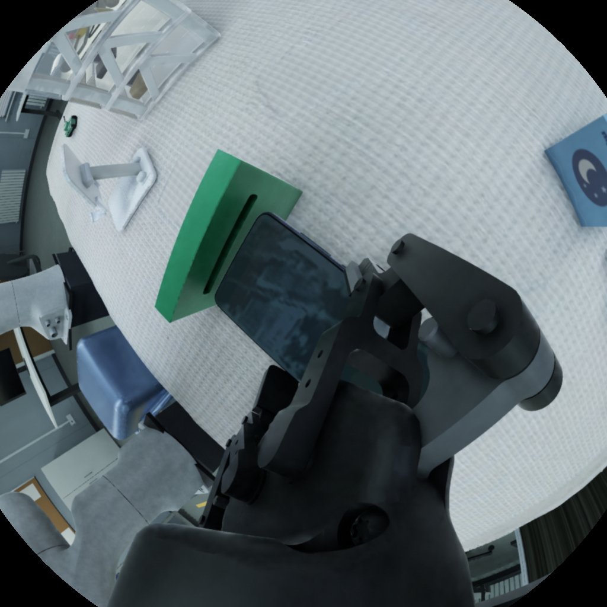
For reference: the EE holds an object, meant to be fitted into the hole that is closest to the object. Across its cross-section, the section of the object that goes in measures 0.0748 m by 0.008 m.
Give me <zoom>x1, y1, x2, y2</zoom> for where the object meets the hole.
<zoom>160, 130, 360, 330</zoom>
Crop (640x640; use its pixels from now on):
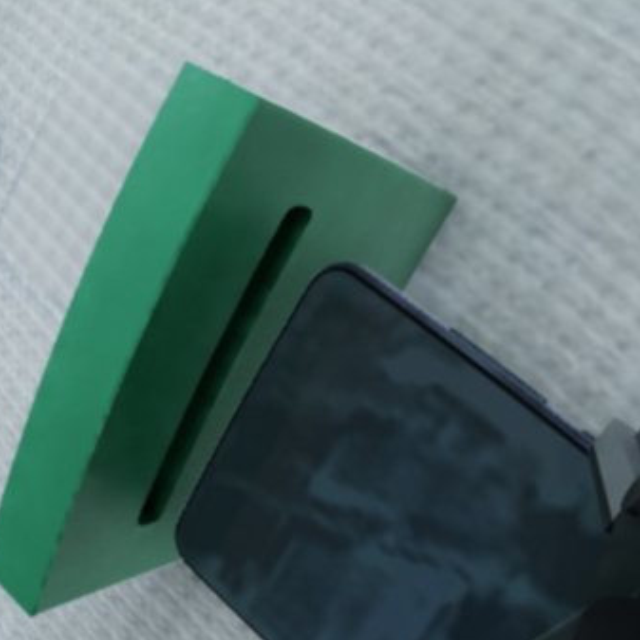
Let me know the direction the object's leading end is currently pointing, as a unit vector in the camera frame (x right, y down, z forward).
[-0.75, -0.64, 0.18]
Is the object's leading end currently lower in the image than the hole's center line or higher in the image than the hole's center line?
Lower
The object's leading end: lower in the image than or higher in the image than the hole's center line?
Lower
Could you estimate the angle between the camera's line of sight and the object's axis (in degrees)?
61°
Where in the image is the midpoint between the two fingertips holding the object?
[508, 638]
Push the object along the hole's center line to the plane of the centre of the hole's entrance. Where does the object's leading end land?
[225, 389]
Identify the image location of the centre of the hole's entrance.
[215, 375]
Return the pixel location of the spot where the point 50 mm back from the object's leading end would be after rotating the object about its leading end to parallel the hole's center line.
[435, 549]
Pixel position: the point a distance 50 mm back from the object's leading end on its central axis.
[423, 561]
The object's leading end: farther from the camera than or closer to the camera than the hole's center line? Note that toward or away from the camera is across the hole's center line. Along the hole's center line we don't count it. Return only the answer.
Farther
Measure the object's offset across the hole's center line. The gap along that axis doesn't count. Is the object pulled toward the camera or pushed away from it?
pushed
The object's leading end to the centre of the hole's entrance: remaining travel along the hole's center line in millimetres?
5.6 mm
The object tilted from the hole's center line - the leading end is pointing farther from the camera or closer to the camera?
Farther
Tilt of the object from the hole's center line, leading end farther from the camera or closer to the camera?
Farther
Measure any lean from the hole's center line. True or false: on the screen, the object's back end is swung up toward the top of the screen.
False
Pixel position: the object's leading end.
[244, 403]
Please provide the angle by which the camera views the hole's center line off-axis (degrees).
60°
